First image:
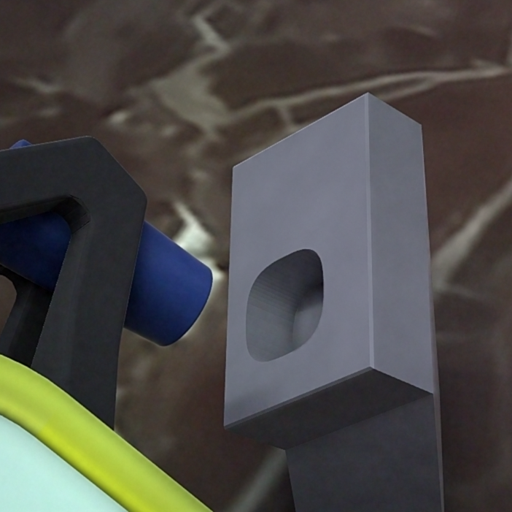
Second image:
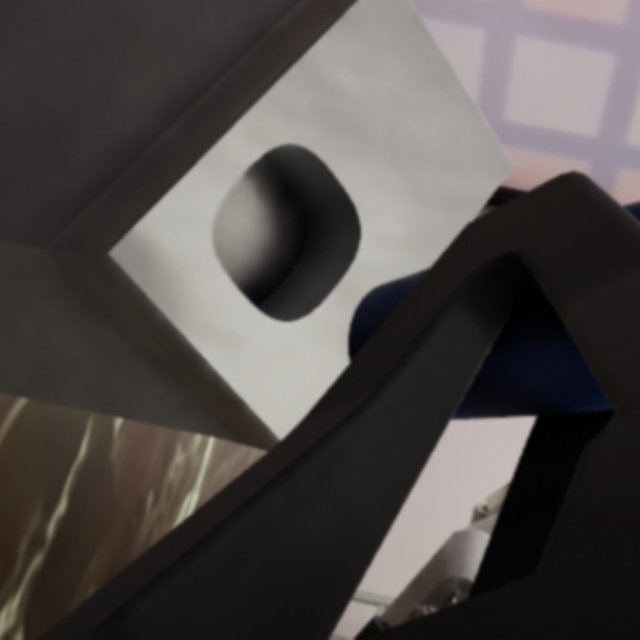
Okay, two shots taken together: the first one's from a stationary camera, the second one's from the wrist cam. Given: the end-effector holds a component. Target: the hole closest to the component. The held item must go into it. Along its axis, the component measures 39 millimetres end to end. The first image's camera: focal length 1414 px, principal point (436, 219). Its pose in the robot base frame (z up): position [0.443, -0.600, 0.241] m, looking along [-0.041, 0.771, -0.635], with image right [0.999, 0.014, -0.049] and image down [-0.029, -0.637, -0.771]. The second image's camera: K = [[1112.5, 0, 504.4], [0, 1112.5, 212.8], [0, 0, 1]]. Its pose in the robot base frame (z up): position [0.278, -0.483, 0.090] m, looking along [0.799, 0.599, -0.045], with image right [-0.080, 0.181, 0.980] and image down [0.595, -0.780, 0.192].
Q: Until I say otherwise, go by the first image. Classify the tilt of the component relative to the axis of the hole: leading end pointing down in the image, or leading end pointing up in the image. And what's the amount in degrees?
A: 7.8° down
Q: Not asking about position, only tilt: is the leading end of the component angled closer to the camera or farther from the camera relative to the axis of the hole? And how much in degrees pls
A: 12.1° closer
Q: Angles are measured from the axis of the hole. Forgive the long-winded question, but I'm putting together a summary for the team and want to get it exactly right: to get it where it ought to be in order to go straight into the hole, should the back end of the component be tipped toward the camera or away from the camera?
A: Toward
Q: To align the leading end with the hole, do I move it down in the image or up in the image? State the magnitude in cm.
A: 0.7 cm up
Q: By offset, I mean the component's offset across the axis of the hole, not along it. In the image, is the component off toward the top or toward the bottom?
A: Bottom
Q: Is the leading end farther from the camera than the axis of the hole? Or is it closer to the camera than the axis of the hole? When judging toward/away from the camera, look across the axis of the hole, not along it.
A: closer
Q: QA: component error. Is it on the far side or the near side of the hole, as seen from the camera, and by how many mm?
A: Near side, 12 mm
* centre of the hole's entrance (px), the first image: (283, 305)
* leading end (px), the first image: (184, 306)
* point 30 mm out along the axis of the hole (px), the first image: (162, 251)
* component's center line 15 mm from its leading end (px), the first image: (113, 263)
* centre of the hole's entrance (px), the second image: (290, 232)
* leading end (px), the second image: (398, 352)
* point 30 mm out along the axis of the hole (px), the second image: (440, 238)
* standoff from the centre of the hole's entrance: 2.9 cm
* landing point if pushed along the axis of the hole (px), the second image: (256, 331)
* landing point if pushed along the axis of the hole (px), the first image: (304, 356)
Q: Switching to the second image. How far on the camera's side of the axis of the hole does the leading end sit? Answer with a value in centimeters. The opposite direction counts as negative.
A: 0.4
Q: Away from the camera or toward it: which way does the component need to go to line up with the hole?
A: away
